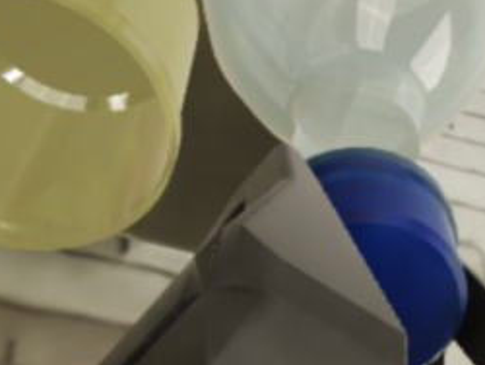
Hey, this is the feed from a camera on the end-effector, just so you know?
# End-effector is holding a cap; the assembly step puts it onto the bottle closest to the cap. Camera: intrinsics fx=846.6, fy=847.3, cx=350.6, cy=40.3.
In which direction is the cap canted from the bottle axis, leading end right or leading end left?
Left

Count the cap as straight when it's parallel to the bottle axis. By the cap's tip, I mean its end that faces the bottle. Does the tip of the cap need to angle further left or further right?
Further right

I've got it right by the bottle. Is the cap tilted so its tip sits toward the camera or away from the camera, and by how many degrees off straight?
Tip away from the camera, 10°

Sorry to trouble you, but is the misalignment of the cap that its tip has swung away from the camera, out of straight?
Yes

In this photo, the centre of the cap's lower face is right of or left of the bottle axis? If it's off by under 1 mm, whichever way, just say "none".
none
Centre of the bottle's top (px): (356, 145)
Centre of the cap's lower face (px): (355, 236)
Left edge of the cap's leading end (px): (255, 239)
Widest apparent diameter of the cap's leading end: 199 px
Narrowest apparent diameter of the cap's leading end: 171 px
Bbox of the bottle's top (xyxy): [292, 92, 419, 195]
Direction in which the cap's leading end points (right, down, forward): [-0.05, -0.33, 0.94]
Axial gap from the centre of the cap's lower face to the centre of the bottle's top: 26 mm
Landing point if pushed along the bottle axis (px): (356, 146)
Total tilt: 11°
